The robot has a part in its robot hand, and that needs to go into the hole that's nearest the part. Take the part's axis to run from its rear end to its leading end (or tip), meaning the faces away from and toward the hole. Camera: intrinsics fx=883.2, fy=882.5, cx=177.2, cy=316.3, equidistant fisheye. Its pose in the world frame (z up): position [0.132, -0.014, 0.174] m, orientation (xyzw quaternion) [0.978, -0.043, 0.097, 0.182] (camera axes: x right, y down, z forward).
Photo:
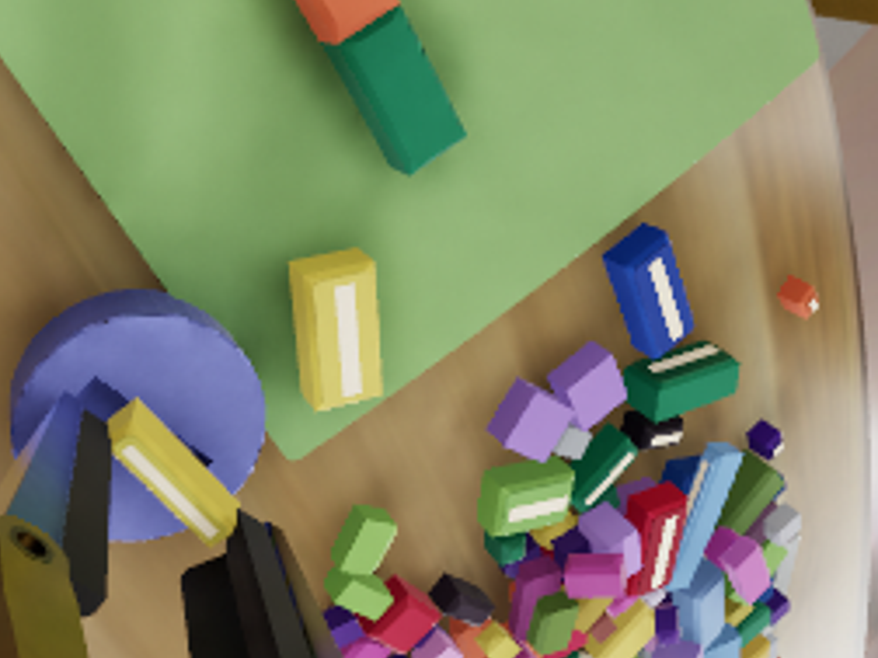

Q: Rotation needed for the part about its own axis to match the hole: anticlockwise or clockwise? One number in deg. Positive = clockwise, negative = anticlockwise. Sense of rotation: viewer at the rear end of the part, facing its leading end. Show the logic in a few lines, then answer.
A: Across its leading end, its midline runs from [122, 408] to [225, 513]
Matched to the hole, that would run from [116, 413] to [231, 508]
So it's rolled about 6° clockwise
So: -6
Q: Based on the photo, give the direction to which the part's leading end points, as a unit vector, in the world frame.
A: [0.26, -0.01, -0.96]
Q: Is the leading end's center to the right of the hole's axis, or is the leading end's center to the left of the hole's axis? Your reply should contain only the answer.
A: Right
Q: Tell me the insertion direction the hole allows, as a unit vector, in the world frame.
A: [0.00, 0.00, -1.00]
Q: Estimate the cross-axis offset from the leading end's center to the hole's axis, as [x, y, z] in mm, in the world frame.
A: [-5.7, 4.1, 0.0]
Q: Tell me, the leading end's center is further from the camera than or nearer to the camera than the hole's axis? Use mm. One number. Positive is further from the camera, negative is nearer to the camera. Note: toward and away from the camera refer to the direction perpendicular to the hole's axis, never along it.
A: +5.5
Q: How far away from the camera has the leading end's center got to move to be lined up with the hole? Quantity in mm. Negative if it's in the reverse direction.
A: -5.5
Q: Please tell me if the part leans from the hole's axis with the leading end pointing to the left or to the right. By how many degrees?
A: Right, 15°
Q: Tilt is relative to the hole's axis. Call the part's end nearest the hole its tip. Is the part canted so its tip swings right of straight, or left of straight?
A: Right
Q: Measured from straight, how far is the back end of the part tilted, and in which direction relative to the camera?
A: 5°, toward the camera
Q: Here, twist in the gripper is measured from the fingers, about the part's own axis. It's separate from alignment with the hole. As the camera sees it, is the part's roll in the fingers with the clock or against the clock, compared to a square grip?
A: with the clock
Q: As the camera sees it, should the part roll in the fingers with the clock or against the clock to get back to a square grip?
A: against the clock
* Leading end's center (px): [175, 462]
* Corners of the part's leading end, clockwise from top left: [108, 419], [137, 397], [240, 503], [211, 522]
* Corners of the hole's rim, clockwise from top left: [95, 375], [213, 461], [185, 490], [66, 408]
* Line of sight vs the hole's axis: 30°
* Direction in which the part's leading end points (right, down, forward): [0.06, -0.35, 0.93]
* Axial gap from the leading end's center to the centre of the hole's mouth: 5.6 mm
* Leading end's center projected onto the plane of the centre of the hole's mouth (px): [170, 449]
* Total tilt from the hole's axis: 15°
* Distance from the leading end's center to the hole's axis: 7.0 mm
